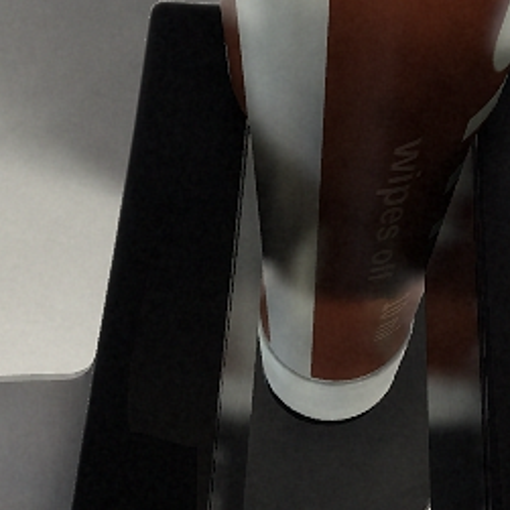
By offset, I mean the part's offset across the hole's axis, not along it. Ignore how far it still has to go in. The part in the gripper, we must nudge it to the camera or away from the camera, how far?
Away from the camera, 3.6 mm.
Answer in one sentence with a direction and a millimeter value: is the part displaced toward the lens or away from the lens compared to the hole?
It is displaced 3.6 mm toward the lens.
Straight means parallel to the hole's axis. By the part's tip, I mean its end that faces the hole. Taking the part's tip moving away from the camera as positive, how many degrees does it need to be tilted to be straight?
-6°
